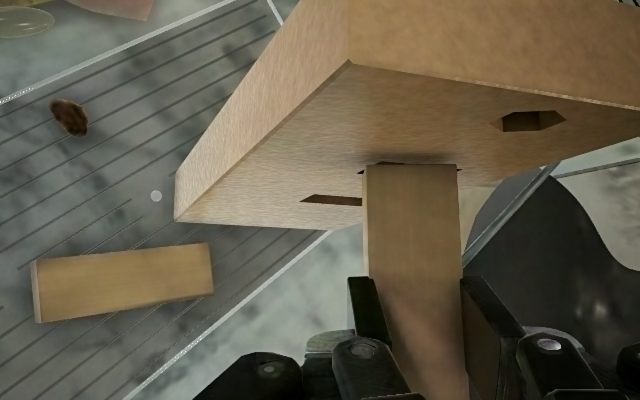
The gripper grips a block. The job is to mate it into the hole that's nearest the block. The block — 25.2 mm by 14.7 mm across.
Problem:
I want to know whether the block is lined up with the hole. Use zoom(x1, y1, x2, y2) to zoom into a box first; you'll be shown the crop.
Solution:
zoom(250, 40, 590, 380)
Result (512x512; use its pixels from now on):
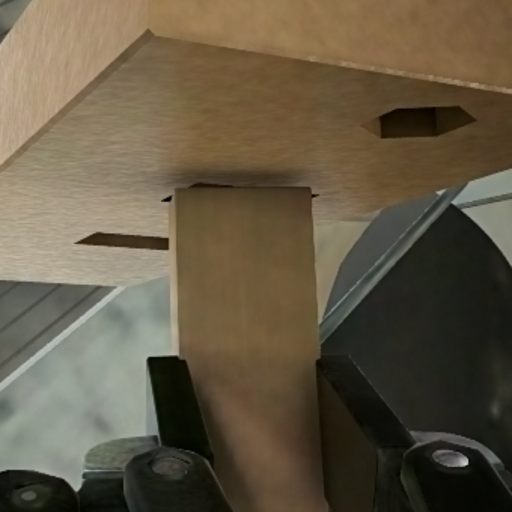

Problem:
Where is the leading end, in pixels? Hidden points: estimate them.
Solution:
(237, 196)

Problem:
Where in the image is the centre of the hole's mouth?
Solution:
(239, 198)

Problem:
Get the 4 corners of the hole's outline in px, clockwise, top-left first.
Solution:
(159, 201), (197, 182), (320, 195), (274, 211)

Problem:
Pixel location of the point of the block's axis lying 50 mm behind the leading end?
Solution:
(247, 464)

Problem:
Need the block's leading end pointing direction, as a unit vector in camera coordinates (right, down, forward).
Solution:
[-0.01, -0.98, 0.19]

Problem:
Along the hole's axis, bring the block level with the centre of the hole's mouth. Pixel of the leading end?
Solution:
(236, 182)

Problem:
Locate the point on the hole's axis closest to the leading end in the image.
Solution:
(239, 210)

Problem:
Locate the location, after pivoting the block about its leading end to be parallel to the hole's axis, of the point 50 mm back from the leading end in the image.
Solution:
(243, 464)

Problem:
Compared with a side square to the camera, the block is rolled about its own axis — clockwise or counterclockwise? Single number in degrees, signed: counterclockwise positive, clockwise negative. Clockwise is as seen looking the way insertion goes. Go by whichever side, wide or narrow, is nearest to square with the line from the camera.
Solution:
-10

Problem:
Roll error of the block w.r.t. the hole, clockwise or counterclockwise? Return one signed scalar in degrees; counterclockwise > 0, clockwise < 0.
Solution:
20

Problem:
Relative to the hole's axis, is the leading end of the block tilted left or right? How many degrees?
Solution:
Left, 1 degree

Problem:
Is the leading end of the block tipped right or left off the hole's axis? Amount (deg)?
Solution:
Left, 1 degree

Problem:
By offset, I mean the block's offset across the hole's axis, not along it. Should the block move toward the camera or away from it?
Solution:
away

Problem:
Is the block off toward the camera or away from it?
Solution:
toward
